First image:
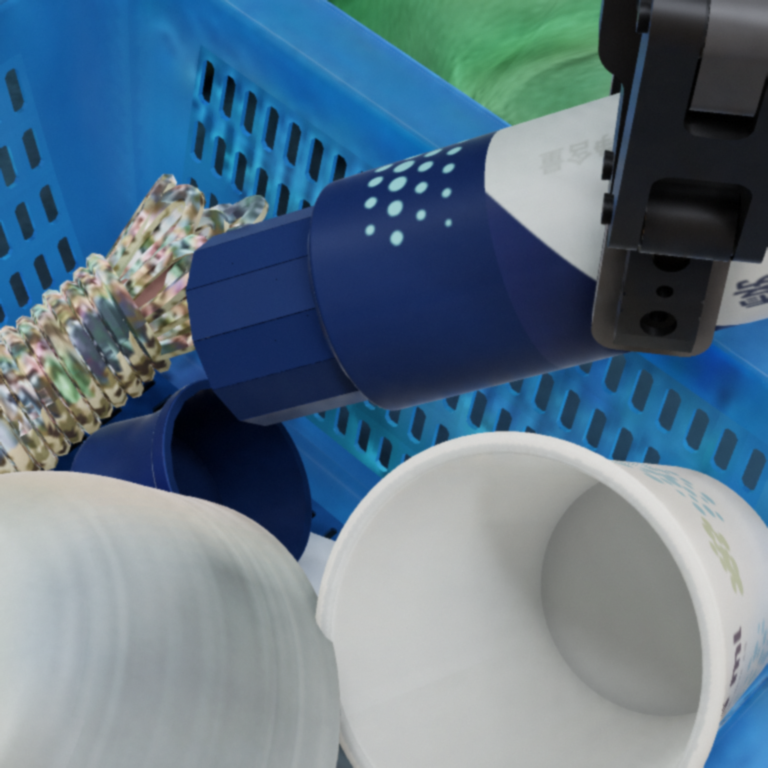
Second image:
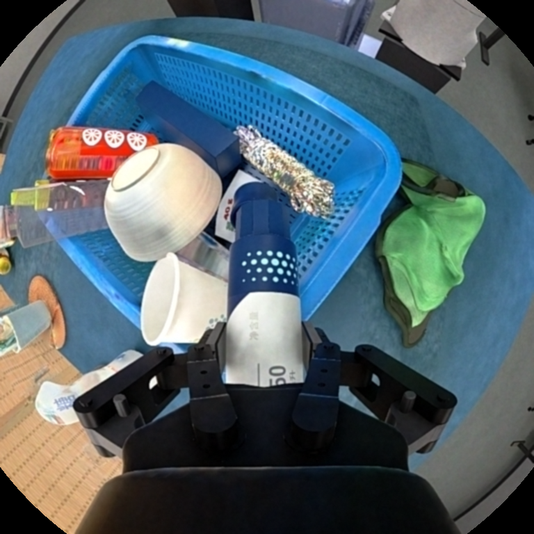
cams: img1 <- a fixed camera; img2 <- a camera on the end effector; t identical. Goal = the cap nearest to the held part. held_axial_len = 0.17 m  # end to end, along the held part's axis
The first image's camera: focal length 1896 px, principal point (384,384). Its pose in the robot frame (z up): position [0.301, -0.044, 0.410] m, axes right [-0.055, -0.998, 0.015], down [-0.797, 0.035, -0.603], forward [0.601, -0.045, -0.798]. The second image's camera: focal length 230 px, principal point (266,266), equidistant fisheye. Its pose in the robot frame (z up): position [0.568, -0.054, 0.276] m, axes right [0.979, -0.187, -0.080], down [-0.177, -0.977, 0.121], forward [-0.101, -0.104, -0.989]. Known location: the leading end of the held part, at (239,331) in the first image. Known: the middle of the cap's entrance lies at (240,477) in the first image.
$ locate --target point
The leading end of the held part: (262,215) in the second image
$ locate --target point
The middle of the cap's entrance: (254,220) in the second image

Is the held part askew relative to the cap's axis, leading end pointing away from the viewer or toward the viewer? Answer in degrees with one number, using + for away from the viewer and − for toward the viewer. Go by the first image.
-9
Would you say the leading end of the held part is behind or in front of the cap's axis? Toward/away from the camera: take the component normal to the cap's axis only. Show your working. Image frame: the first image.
The first image: leading end at (239,331), cap at (240,477)
The second image: leading end at (262,215), cap at (254,220)
Let g be the gap along the axis, d the offset away from the first image's camera, and s the offset downward in the first image
s ≈ -29.0 mm
In the first image it looks 12.2 mm out along the axis: 0.78 g + 0.63 d + 0.03 s = 12.2
In the second image it looks 6.3 mm across the axis (right is positive): 0.85 d - 0.52 s = 6.3
Solving: g = 25.1 mm, d = -10.3 mm
Answer: in front
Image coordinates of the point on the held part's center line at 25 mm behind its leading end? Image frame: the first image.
(342,302)
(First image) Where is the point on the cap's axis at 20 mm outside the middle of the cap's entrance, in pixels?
(305,448)
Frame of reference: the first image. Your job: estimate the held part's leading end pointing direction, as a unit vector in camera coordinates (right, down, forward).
[-0.88, 0.23, 0.41]
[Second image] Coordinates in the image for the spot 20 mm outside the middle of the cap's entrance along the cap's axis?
(253,235)
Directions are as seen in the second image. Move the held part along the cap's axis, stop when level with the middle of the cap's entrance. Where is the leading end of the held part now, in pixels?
(263,195)
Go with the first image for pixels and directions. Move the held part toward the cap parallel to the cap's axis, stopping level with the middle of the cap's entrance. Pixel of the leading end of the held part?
(157,372)
